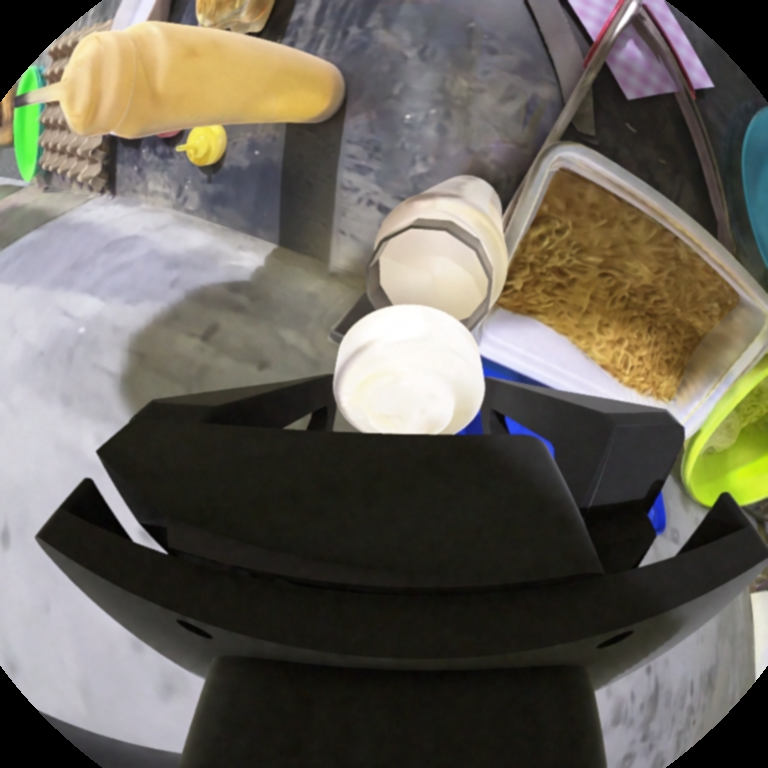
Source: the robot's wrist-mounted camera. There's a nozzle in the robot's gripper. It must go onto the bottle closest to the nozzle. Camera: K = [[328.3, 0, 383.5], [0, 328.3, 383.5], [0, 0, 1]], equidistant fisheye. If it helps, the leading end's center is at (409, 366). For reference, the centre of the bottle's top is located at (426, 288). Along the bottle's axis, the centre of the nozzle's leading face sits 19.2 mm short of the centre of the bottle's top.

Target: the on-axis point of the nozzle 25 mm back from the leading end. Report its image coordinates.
(409, 420)
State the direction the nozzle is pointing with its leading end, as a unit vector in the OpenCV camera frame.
[0.05, -0.73, 0.68]
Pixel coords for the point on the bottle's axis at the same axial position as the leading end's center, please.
(415, 310)
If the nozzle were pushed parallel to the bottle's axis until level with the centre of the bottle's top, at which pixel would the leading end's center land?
(420, 340)
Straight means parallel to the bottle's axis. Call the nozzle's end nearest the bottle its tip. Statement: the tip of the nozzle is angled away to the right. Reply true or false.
false
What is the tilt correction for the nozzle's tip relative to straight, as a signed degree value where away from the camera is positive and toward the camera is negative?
+2°
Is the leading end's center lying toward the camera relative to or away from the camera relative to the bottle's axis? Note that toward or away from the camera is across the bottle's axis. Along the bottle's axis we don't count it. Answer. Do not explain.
away
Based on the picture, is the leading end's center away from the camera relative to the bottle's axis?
yes
